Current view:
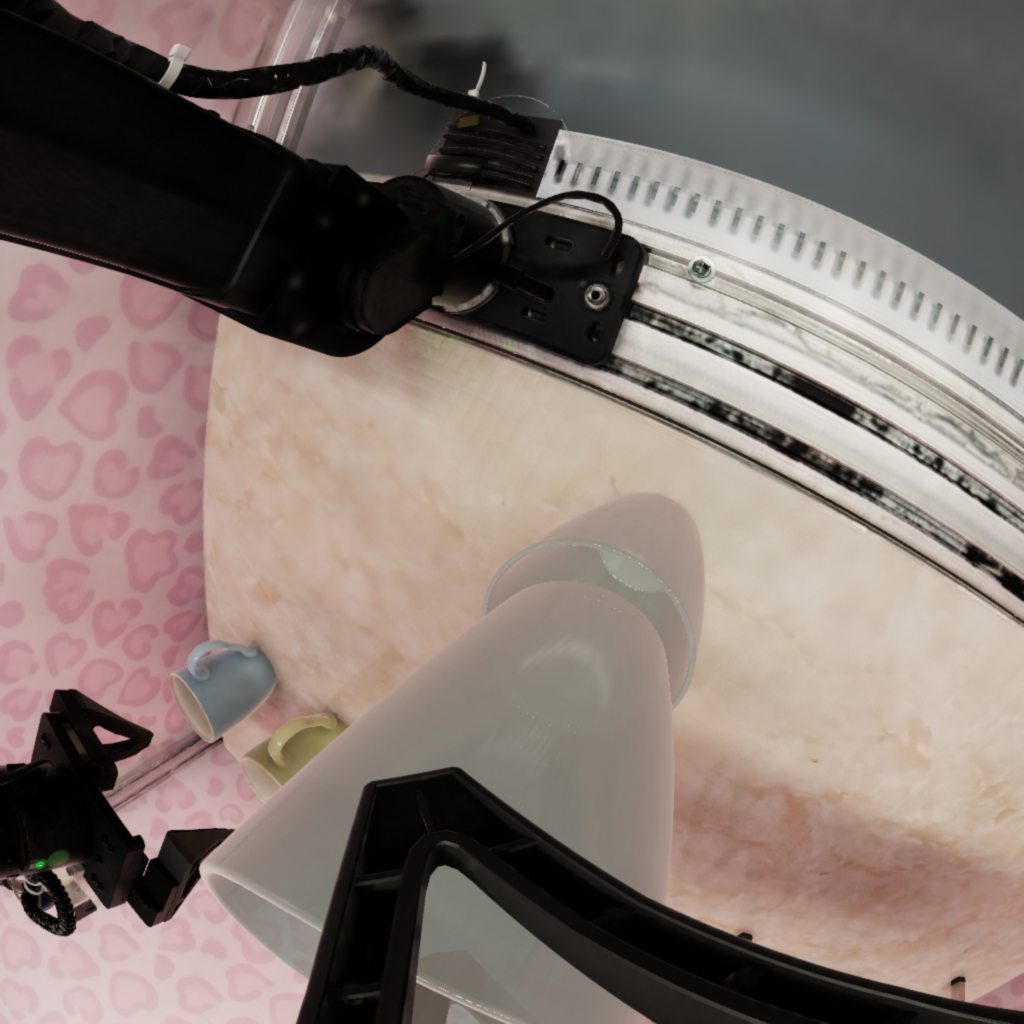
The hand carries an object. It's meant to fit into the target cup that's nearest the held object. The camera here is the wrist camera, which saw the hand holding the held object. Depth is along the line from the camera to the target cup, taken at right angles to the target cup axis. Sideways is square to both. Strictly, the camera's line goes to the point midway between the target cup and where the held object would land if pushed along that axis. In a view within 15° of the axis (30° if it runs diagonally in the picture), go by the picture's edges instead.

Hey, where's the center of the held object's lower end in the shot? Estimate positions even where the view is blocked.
[575, 660]
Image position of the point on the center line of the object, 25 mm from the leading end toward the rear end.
[552, 711]
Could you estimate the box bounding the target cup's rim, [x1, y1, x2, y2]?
[485, 545, 688, 732]
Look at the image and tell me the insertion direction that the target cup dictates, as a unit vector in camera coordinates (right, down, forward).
[0.45, -0.26, 0.86]
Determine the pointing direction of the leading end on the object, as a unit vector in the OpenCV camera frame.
[0.35, -0.32, 0.88]
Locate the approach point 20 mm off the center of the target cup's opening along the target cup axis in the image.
[559, 679]
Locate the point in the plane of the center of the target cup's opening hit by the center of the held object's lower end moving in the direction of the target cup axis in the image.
[591, 636]
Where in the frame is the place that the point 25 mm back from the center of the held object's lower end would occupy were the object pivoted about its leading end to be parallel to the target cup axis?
[543, 706]
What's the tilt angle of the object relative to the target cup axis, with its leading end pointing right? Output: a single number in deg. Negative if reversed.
-6
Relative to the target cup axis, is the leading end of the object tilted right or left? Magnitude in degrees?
6° left
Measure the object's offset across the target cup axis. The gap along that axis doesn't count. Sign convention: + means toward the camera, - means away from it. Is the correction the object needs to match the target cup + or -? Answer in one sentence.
The correction is -.
